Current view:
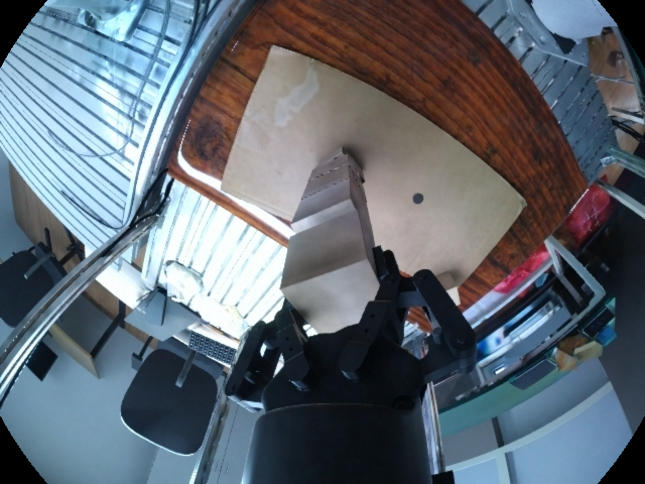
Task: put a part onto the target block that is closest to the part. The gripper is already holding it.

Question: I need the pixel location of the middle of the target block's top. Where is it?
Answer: [334, 239]

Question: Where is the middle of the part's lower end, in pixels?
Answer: [338, 250]

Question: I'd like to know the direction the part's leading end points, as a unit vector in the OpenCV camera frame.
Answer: [0.01, -0.58, 0.81]

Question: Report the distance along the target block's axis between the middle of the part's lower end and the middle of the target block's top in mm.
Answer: 18.0 mm

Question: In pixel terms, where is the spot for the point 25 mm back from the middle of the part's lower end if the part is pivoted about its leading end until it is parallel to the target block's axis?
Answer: [337, 268]

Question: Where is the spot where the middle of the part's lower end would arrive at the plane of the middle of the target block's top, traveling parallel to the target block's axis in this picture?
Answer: [338, 239]

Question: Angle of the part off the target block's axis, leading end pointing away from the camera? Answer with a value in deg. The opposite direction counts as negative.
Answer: -4

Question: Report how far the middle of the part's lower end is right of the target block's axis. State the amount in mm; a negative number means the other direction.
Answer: 3.7

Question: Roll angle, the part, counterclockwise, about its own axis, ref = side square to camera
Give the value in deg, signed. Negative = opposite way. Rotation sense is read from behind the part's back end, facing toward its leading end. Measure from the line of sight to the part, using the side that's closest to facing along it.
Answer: 21

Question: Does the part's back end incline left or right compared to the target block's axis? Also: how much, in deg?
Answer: 4 degrees right

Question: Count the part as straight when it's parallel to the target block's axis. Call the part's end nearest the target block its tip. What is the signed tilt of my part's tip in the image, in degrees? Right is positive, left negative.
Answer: -4°
